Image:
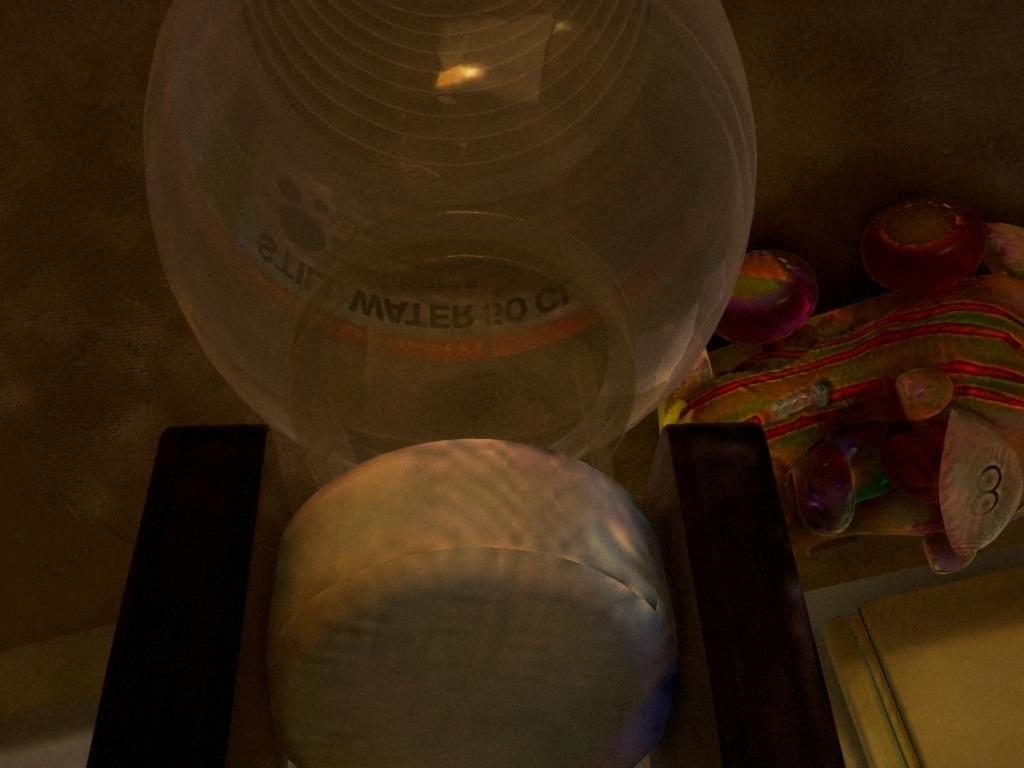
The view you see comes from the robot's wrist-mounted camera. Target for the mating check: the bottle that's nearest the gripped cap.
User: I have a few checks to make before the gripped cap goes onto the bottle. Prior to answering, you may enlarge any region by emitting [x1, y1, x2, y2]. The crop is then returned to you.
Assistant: [160, 208, 720, 768]
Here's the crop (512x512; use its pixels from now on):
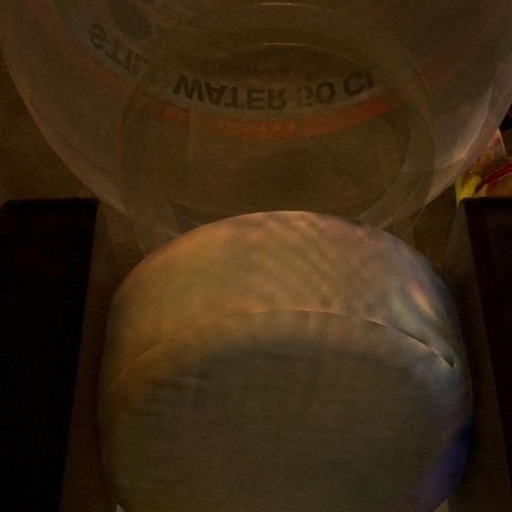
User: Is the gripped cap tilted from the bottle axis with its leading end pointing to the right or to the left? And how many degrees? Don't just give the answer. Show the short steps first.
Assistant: Leading end at [283, 349]
10 mm back along its center line: [286, 451]
If it were straight, that would be at [286, 457]
The difference has a component of 0.1 px to the left
At about 13.72 px/mm, that's 0.1 / 13.72 = 0.0 mm
Its rear end leans asin(0.0 / 10) = 0° that way
=> 0°
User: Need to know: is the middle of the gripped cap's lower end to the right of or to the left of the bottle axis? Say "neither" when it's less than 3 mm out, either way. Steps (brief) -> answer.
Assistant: Leading end at [283, 349], bottle at [277, 245]
Gap along the axis ≈ 7.1 mm
Pushed straight on, it lands at [281, 284]
Its miss has a component of 2.1 px to the right
Scale that way ≈ 11.78 px/mm
Offset = 2.1 / 11.78 = 0.2 mm
=> neither
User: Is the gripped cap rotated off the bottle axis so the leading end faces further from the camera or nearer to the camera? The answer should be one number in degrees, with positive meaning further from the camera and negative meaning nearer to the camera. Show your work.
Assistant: If it were straight, the gripped cap would be seen about 51° from end-on
It's seen about 46° from end-on
Its rear end leans 51 - 46 = 5° nearer to the camera, so its leading end points further from the camera
=> 5
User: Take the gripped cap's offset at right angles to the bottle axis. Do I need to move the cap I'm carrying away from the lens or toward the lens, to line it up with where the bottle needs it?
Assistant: I need to move it toward the lens.
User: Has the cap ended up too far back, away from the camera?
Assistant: Yes
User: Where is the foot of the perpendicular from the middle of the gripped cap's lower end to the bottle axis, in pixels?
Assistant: [279, 309]
